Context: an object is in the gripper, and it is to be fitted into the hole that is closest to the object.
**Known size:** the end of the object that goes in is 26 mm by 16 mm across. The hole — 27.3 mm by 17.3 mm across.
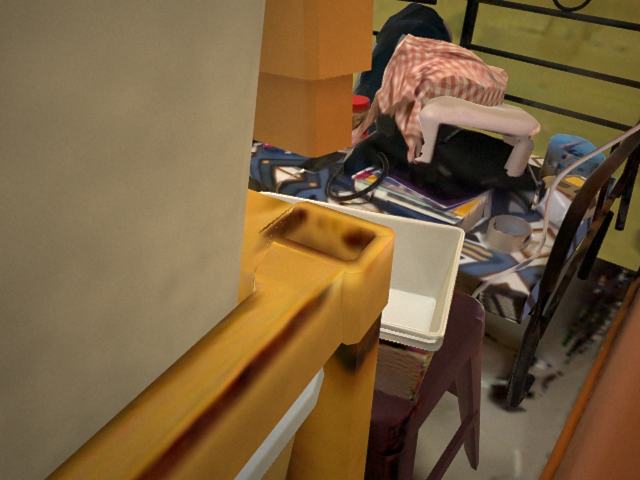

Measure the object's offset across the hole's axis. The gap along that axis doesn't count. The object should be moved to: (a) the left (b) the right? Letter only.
b
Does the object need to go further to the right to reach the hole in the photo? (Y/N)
Y
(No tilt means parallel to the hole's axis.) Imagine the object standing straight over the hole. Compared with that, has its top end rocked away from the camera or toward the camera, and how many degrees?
Away from the camera, 7 degrees.
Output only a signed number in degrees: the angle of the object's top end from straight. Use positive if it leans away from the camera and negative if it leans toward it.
7
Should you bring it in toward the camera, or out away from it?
In toward the camera
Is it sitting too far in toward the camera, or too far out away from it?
Too far out away from it
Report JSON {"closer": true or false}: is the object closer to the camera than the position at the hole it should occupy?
{"closer": false}
